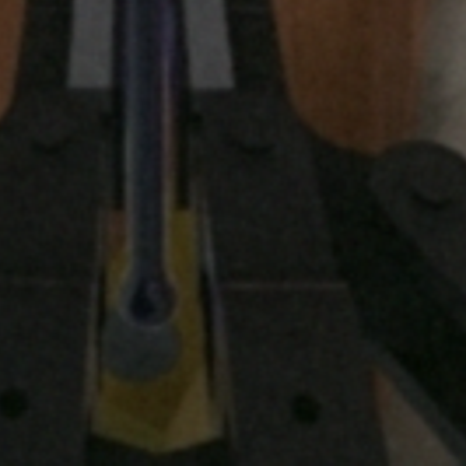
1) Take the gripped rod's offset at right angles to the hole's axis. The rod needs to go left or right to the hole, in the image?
Left
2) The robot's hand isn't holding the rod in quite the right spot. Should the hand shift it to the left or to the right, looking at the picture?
It should shift it to the left.
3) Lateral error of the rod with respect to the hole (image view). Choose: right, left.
Right
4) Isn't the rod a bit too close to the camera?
Yes
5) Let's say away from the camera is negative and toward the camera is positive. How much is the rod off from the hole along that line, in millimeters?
+9.1 mm
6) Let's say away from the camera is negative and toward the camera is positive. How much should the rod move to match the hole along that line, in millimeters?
-9.1 mm
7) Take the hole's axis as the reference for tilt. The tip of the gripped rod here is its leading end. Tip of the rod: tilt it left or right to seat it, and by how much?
Left by 2°
